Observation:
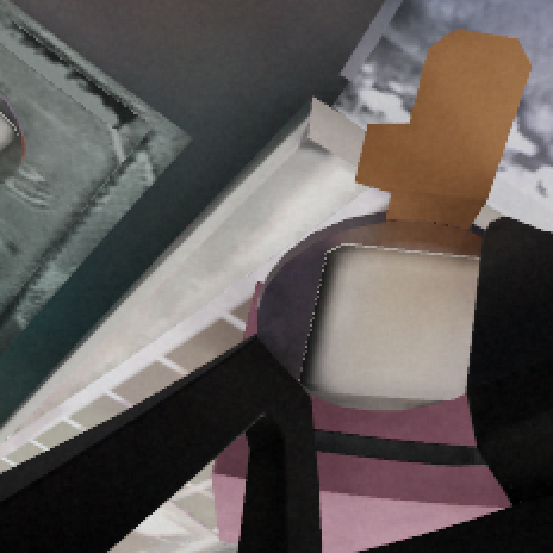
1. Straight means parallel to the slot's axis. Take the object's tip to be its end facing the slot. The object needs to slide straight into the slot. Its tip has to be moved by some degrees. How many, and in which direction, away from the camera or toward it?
5 degrees, away from the camera.
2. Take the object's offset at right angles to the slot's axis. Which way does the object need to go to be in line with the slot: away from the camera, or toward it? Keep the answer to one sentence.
It needs to go away from the camera.
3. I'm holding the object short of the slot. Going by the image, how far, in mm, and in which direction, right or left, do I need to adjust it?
2 mm, right
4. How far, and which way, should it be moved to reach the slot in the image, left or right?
2 mm right
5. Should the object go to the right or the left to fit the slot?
It should go to the right.
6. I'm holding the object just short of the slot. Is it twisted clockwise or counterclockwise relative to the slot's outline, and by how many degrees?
Counterclockwise, 7 degrees.
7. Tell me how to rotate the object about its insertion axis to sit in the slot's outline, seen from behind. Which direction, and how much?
Clockwise, 7 degrees
